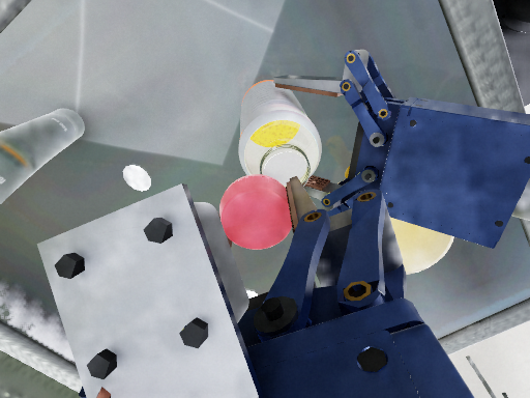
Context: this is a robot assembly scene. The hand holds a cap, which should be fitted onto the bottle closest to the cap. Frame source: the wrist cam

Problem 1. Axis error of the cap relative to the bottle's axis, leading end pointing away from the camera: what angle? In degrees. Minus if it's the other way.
0

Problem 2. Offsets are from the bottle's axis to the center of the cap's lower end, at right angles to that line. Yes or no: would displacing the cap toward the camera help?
Yes

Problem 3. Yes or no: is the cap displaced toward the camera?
No
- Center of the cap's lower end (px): (256, 203)
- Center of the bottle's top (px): (285, 173)
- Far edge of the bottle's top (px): (288, 194)
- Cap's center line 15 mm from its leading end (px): (257, 218)
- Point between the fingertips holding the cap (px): (257, 212)
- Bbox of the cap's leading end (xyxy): [222, 173, 289, 231]
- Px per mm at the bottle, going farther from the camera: 1.5
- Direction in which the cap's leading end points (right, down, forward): [-0.05, -0.49, 0.87]
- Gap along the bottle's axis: 25.8 mm
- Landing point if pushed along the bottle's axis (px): (255, 183)
